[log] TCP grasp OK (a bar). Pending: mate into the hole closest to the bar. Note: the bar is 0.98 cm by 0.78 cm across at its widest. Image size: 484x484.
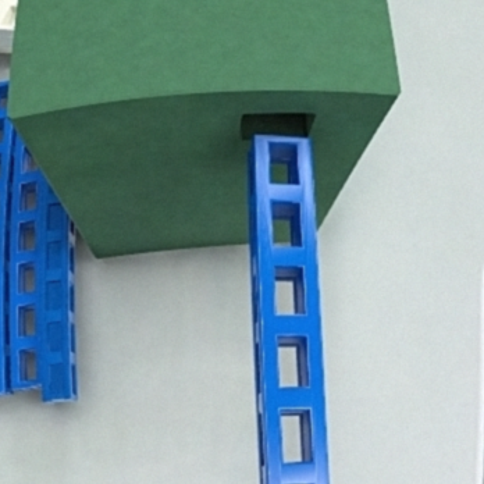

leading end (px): (278, 145)
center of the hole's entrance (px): (276, 126)
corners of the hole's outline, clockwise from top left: (241, 113), (316, 113), (307, 139), (238, 140)
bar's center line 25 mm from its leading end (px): (283, 274)
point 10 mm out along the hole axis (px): (279, 176)
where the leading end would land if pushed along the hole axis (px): (277, 132)
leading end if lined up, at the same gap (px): (277, 140)
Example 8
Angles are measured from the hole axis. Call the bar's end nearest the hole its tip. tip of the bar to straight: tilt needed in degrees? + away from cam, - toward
-4.9°
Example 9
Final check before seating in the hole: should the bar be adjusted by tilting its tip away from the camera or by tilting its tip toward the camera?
It should be adjusted by tilting its tip 4.9° toward the camera.
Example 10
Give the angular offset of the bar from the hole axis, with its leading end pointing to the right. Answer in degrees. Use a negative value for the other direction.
1.5
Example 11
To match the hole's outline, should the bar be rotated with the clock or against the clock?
against
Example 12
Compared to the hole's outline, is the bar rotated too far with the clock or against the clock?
with
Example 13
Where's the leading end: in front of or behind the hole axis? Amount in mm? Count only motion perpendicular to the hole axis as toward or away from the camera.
behind, 2.4 mm
